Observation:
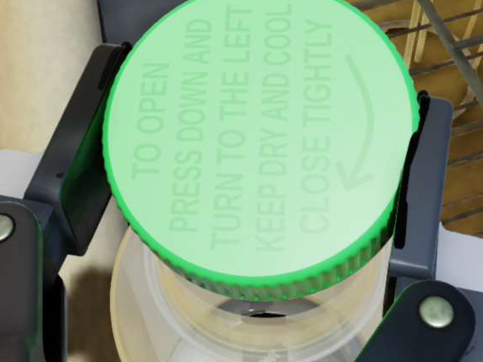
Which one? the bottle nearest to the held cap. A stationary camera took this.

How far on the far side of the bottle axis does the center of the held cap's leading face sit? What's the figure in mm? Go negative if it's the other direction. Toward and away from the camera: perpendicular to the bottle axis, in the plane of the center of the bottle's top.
+5.8
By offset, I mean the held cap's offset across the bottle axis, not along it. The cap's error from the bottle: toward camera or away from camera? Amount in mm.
Away from camera, 5.8 mm.
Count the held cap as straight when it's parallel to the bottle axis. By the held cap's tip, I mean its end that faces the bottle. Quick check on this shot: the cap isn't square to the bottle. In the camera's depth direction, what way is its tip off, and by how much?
Away from the camera, 16°
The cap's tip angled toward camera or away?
away
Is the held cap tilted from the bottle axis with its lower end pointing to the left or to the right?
Right
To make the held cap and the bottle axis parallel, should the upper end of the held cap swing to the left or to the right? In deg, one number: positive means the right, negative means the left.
+5
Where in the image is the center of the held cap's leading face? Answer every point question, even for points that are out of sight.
(267, 146)
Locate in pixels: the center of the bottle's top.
(267, 206)
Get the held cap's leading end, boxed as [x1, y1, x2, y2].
[120, 11, 419, 301]
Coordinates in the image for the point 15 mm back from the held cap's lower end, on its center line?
(258, 123)
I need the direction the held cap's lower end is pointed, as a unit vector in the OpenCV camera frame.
[0.09, 0.36, 0.93]
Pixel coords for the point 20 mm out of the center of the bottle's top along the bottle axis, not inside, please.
(265, 155)
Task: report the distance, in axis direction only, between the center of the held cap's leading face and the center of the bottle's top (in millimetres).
14.0 mm
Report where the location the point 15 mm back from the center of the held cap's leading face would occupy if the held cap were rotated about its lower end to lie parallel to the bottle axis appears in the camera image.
(265, 103)
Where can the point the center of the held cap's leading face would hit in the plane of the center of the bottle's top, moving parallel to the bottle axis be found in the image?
(268, 182)
